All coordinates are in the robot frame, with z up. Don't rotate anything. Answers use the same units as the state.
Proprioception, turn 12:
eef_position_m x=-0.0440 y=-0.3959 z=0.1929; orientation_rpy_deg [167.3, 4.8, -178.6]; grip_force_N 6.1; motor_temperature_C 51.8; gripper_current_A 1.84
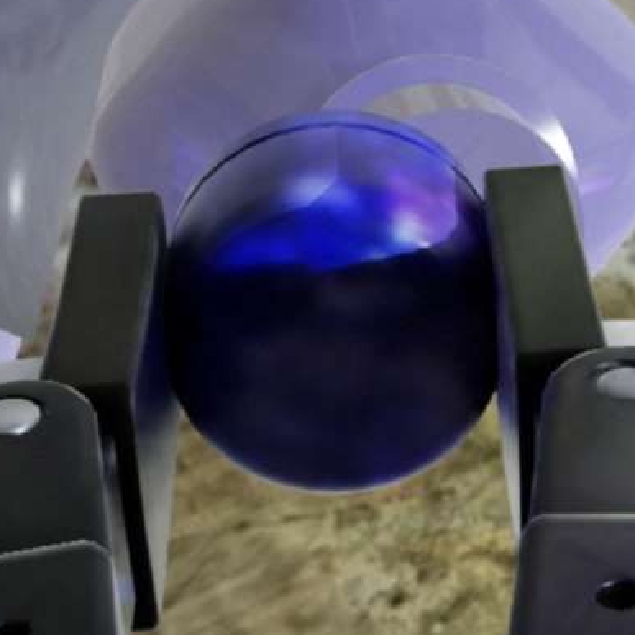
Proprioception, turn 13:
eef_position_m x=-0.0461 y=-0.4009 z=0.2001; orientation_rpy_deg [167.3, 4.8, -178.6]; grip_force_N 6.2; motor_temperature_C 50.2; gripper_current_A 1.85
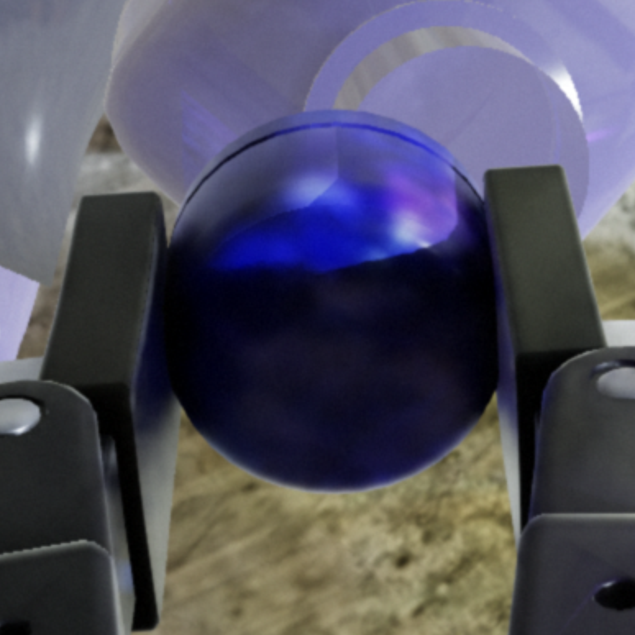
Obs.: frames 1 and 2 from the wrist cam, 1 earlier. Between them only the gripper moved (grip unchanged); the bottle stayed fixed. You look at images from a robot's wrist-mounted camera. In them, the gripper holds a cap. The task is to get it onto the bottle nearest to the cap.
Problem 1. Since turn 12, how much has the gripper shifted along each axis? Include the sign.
x=-0.0021 y=-0.0050 z=0.0072

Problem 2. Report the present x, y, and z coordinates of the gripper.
x=-0.0461 y=-0.4009 z=0.2001
